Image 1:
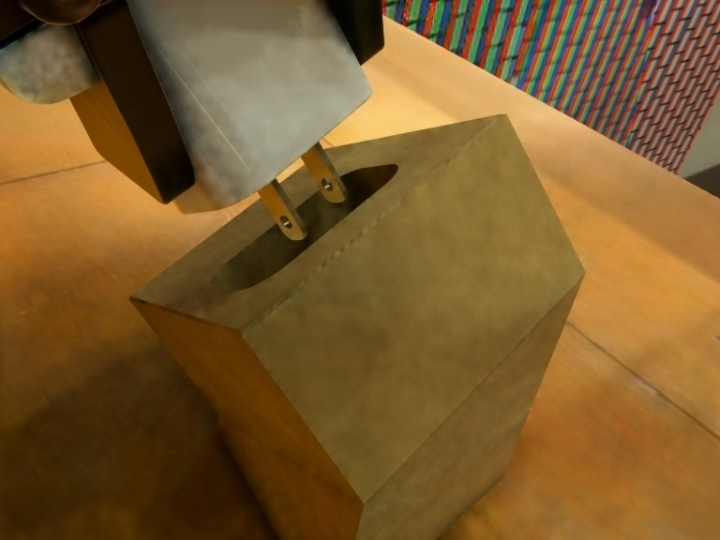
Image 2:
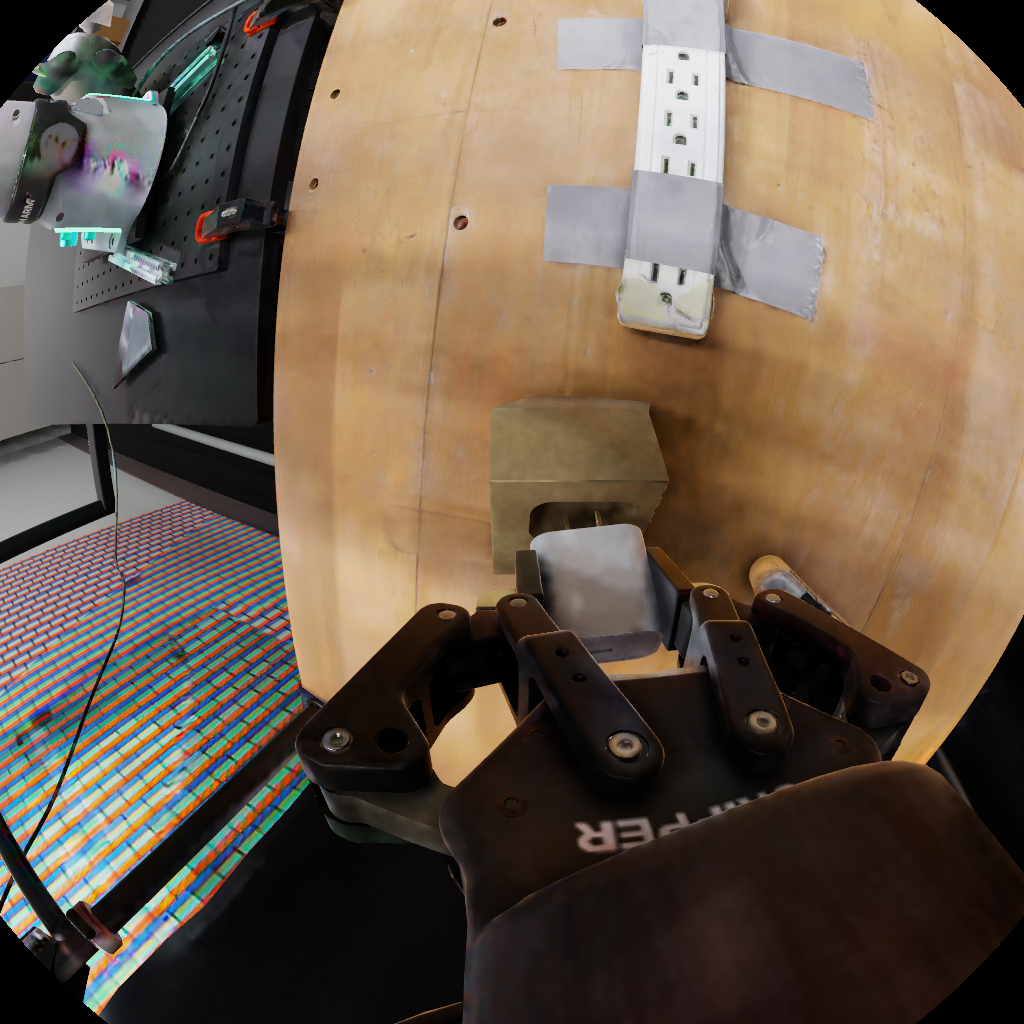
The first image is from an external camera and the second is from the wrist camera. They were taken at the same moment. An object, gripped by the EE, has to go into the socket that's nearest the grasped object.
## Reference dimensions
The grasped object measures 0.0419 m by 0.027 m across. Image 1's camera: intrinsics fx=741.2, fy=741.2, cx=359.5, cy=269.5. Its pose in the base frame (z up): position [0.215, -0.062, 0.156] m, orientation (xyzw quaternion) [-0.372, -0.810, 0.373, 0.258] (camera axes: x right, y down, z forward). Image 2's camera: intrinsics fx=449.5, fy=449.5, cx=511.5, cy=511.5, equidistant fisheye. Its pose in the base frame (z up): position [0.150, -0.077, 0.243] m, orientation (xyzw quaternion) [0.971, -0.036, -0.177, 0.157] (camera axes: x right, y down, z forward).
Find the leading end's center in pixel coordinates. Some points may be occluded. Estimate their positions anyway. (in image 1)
(320,219)

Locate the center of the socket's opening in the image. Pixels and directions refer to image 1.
(303,224)

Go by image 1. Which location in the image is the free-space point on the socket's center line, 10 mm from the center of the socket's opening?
(277,183)

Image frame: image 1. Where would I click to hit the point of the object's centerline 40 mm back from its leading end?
(208,36)

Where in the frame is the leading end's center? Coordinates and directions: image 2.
(581,514)

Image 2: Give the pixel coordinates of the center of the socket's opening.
(581,522)

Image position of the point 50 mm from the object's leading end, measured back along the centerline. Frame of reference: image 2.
(597,630)

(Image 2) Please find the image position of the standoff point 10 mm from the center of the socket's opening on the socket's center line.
(584,543)

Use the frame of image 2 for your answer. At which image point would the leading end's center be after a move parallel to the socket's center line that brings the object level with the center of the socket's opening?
(581,513)

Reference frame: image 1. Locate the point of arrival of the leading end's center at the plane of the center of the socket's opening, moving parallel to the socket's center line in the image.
(321,220)

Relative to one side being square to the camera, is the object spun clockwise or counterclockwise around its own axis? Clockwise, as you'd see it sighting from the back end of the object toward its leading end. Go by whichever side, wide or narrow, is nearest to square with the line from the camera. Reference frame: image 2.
Clockwise

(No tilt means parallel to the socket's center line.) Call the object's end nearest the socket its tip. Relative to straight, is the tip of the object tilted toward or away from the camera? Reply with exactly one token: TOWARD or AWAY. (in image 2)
AWAY

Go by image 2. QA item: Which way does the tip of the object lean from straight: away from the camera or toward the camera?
The tip leans 3° away from the camera.

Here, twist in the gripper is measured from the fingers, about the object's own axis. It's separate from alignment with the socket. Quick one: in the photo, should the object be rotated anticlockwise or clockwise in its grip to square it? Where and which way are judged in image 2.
It should be rotated clockwise in its grip.

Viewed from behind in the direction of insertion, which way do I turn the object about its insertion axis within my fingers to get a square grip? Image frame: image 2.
Clockwise

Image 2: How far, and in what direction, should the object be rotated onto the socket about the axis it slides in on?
9 degrees clockwise

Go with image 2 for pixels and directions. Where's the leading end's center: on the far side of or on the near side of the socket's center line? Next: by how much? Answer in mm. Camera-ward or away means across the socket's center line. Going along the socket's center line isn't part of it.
Near side, 6 mm

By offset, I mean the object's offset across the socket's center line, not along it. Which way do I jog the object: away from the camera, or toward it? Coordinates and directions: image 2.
away

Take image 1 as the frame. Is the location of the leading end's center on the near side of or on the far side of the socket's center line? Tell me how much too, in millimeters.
Near side, 5 mm

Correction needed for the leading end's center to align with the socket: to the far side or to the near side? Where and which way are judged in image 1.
Far side
